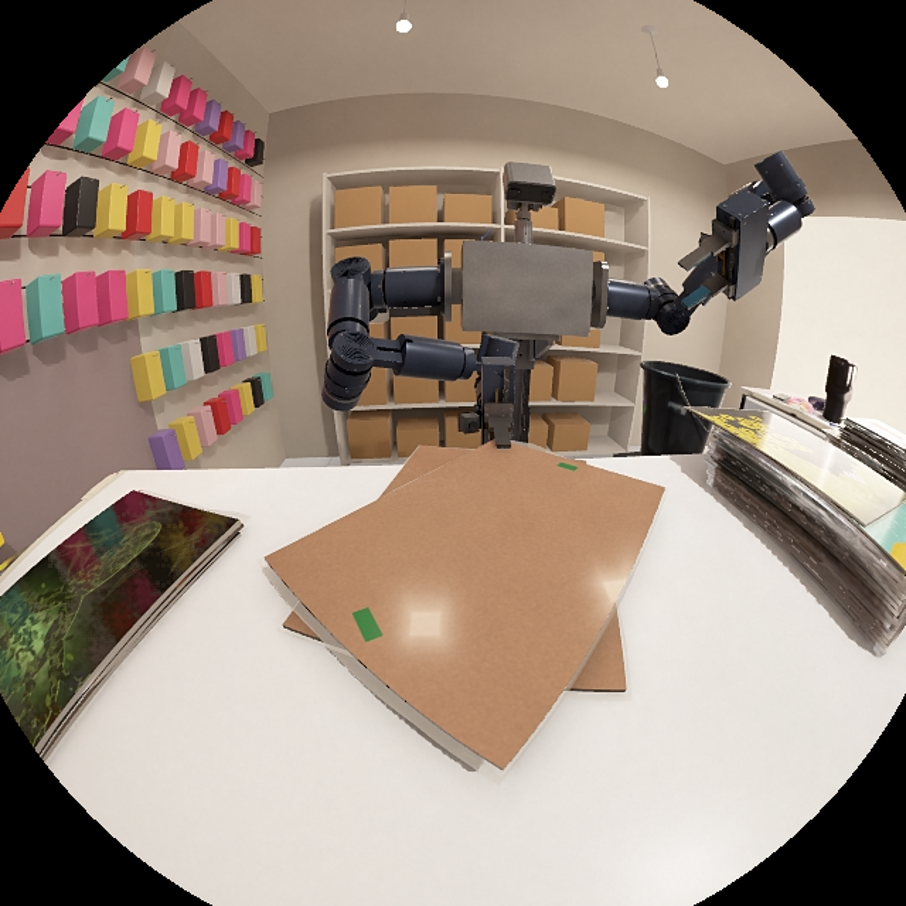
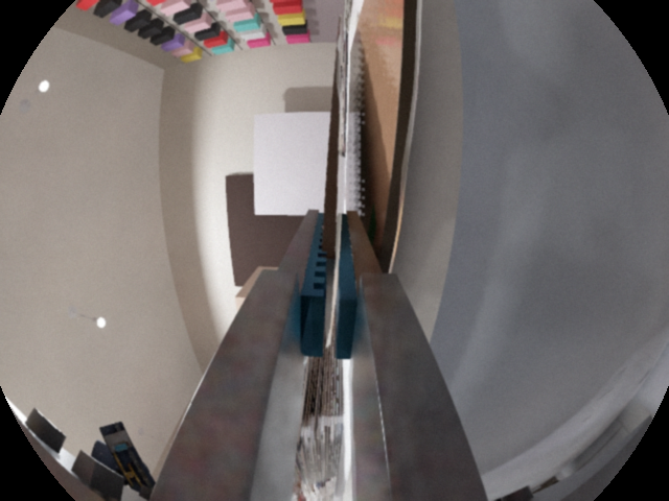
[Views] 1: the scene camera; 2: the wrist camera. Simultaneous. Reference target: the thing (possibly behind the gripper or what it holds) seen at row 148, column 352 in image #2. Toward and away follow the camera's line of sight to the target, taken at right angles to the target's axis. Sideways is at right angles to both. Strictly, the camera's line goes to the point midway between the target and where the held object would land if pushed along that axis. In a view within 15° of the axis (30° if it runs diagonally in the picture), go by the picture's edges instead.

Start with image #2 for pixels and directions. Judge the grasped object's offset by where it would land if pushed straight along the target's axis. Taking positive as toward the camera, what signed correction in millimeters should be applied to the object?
+22.5 mm
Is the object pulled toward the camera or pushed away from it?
pushed
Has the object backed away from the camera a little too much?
Yes
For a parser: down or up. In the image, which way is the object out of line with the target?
down
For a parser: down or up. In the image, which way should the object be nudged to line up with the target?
up
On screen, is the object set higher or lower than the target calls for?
lower
